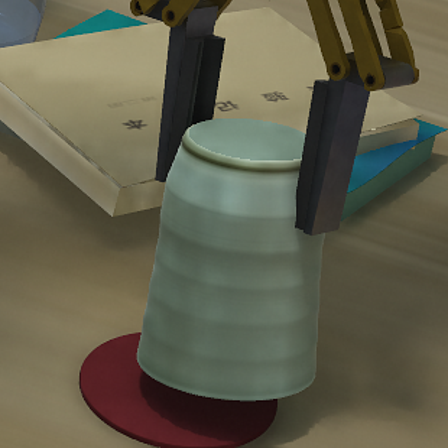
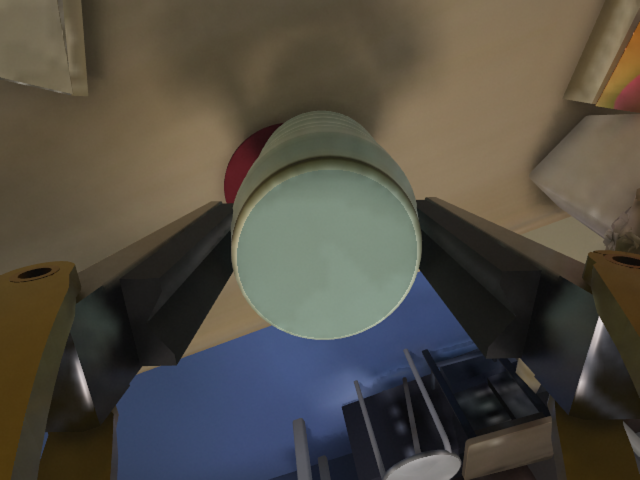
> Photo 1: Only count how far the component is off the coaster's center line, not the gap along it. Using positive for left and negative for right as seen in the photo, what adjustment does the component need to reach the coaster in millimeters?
+20 mm
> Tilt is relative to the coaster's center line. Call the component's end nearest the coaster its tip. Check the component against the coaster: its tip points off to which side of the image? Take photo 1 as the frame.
Right
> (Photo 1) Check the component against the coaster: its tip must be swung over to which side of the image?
Left
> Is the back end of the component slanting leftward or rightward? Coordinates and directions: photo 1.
It slants leftward.
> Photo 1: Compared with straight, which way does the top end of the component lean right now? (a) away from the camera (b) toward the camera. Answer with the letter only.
a
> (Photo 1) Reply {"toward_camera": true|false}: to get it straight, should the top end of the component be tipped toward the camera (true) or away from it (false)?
{"toward_camera": true}
